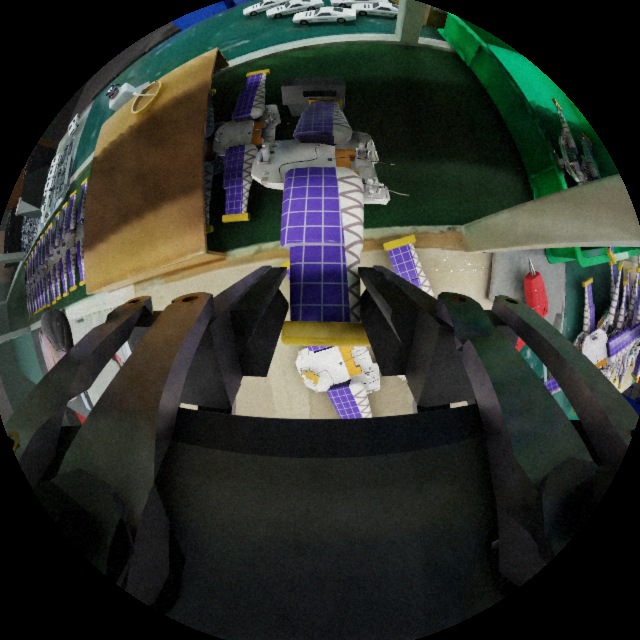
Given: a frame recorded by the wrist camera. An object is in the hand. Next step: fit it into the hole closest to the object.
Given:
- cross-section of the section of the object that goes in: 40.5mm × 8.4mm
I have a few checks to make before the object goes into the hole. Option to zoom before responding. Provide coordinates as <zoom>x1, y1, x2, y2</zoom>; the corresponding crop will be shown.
<zoom>260, 70, 370, 180</zoom>
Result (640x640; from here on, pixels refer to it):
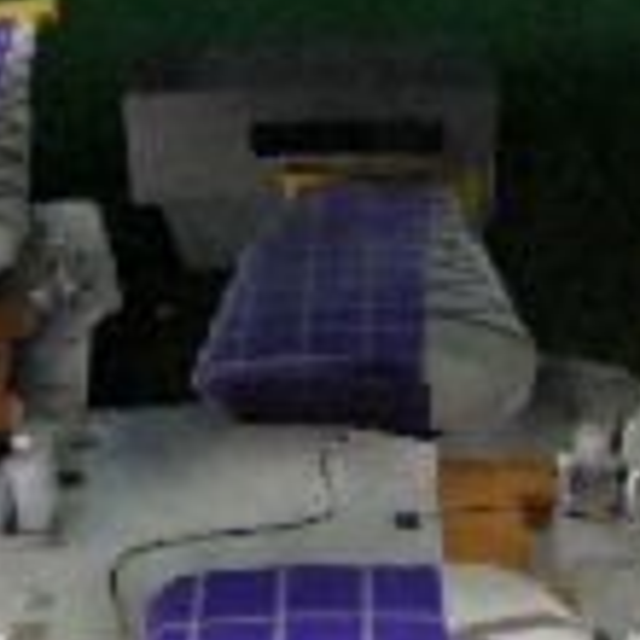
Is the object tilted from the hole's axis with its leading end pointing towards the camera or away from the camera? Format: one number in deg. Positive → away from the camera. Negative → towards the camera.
8
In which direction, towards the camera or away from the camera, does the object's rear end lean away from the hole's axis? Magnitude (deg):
Towards, 8°
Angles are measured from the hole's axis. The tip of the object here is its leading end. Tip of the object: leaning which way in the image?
Right
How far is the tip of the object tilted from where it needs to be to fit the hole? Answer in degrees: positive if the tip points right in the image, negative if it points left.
+3°
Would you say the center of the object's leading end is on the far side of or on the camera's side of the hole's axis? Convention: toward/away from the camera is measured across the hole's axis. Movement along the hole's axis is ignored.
Far side
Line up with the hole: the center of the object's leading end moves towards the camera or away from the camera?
Towards
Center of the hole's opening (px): (348, 137)
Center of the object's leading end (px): (379, 178)
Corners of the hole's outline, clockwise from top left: (249, 122), (446, 120), (443, 155), (251, 157)
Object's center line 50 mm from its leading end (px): (381, 248)
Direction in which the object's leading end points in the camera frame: [0.01, -0.95, 0.31]
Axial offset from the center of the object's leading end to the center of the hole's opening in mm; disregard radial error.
Unclear from this far: about 0 to 22 mm. A closer look would settle it.
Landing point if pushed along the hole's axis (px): (374, 158)
